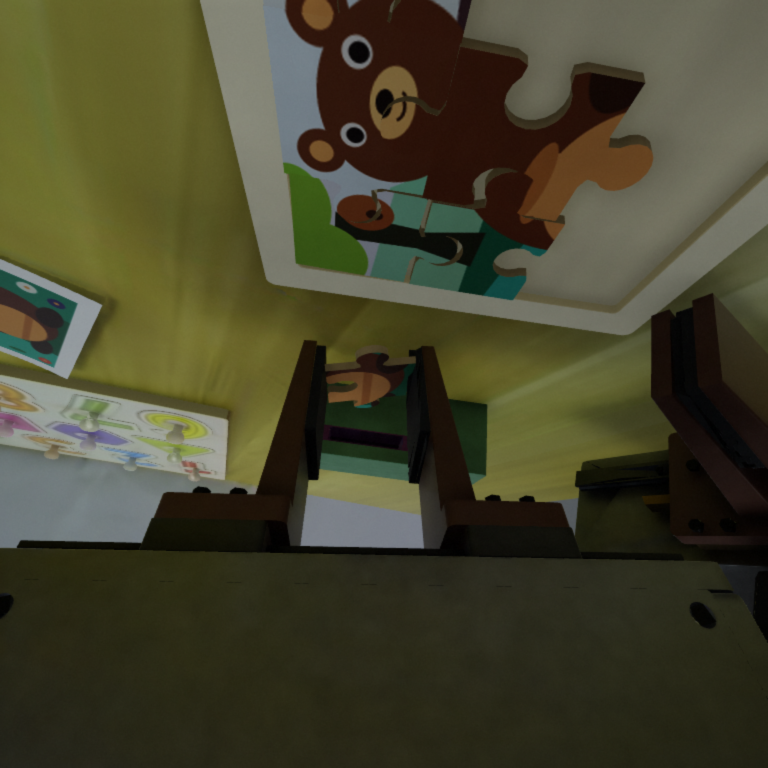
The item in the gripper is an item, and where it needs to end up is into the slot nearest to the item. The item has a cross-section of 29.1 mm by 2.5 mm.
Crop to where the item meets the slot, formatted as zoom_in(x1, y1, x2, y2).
zoom_in(300, 330, 460, 490)
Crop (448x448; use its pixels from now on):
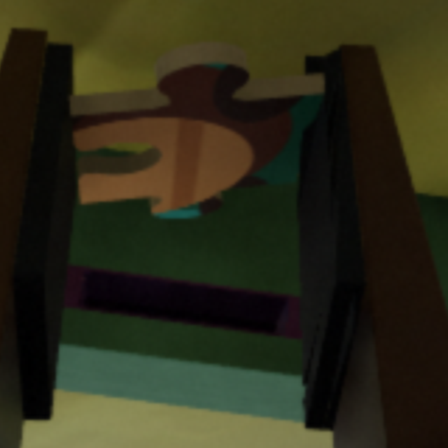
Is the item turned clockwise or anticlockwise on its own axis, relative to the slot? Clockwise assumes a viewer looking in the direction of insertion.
Anticlockwise
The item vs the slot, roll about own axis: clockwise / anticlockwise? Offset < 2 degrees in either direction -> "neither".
Anticlockwise
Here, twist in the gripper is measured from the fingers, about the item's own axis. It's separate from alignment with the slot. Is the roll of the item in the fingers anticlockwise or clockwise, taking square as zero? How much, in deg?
Anticlockwise, 9 degrees
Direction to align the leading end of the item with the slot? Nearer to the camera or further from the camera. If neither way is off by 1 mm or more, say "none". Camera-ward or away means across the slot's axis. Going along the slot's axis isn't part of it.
Nearer
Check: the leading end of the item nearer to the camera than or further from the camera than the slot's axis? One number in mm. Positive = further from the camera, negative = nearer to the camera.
7.2
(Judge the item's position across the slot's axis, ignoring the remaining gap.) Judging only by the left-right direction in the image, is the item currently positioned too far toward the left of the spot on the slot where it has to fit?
Yes
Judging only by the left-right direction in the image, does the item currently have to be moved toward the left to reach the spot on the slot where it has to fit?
No
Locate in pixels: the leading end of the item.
(184, 209)
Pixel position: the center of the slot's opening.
(185, 301)
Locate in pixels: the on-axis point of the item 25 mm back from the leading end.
(193, 143)
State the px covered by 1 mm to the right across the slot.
6.4
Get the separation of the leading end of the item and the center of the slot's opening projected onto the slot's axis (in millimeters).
20.7 mm
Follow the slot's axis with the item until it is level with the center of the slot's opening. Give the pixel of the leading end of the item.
(176, 255)
